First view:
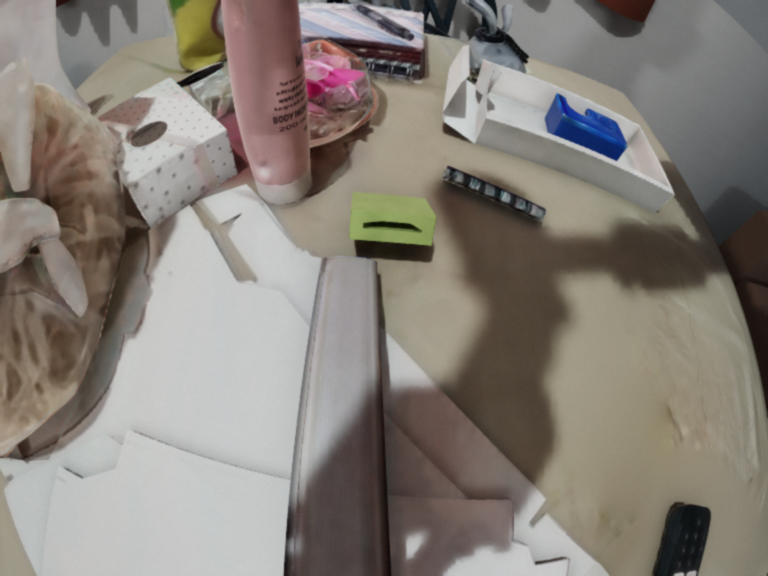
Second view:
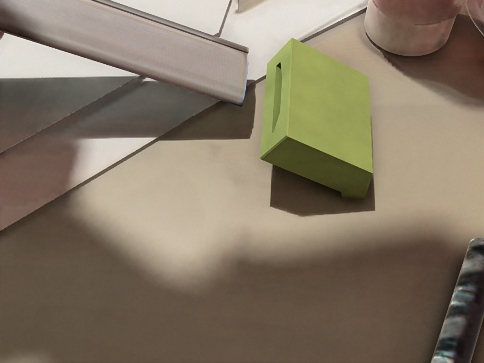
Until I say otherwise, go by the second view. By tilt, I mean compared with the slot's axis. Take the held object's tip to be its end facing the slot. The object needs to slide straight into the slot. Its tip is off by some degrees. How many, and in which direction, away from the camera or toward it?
7 degrees, toward the camera.
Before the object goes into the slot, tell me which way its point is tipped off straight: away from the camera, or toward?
Toward
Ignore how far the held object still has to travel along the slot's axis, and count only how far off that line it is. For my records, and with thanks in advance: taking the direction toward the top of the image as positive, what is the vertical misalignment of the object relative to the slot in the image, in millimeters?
+1.7 mm
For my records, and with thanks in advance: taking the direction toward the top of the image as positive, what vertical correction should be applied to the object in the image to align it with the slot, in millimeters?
-1.7 mm
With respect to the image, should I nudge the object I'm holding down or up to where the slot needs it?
down
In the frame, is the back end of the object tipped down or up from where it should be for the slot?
down
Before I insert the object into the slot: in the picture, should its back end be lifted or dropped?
Lifted
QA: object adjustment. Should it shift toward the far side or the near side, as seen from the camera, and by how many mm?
Near side, 30.0 mm
